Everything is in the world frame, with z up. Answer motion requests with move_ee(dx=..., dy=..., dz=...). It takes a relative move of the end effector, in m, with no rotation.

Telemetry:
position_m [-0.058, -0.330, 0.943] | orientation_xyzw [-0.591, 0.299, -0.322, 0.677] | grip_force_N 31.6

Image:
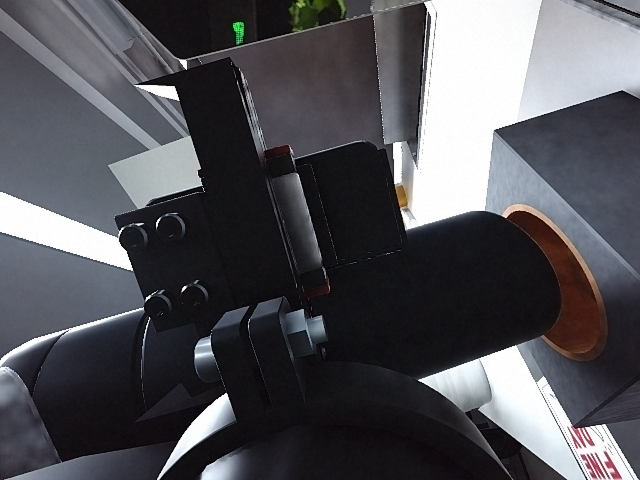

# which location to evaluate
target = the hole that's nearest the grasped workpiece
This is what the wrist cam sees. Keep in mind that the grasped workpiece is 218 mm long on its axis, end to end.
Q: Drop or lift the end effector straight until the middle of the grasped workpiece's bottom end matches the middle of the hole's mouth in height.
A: move_ee(dx=0.000, dy=0.000, dz=-0.012)
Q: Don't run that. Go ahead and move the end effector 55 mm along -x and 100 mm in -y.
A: move_ee(dx=-0.055, dy=-0.100, dz=0.000)
